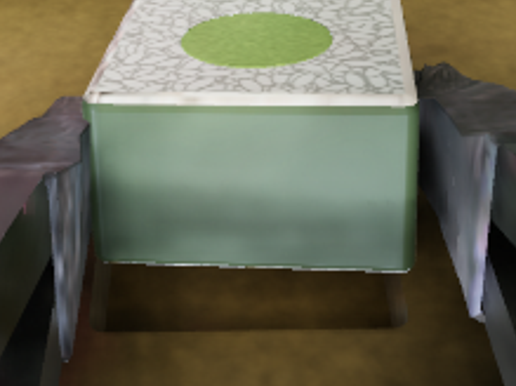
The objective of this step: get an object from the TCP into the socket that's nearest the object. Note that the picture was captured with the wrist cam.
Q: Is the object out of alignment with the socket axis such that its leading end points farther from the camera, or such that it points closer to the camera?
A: Closer
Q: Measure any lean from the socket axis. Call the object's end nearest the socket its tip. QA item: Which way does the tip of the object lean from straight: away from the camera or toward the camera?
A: The tip leans 12° toward the camera.
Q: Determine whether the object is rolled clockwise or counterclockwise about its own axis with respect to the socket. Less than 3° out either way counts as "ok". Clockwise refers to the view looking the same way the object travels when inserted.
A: Clockwise
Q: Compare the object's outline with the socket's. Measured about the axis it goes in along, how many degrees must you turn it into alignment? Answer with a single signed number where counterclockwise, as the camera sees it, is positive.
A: +5 degrees
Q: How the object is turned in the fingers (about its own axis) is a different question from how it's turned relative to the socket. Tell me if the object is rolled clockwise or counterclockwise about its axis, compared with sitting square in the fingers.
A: Clockwise
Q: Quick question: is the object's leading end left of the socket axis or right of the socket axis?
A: Right
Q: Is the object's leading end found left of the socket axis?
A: No
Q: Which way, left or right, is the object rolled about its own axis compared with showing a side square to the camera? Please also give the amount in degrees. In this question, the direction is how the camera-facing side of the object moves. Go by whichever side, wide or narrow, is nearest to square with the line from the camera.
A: Left, 4°
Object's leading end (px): (260, 186)
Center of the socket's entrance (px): (243, 217)
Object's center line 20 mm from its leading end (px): (256, 48)
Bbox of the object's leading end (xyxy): [92, 116, 415, 276]
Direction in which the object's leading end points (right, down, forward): [0.05, 0.92, 0.39]
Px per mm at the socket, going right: 7.5
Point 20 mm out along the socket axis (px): (239, 101)
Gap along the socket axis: 5.5 mm
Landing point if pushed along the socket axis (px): (261, 216)
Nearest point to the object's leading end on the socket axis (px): (242, 187)
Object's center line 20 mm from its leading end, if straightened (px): (258, 65)
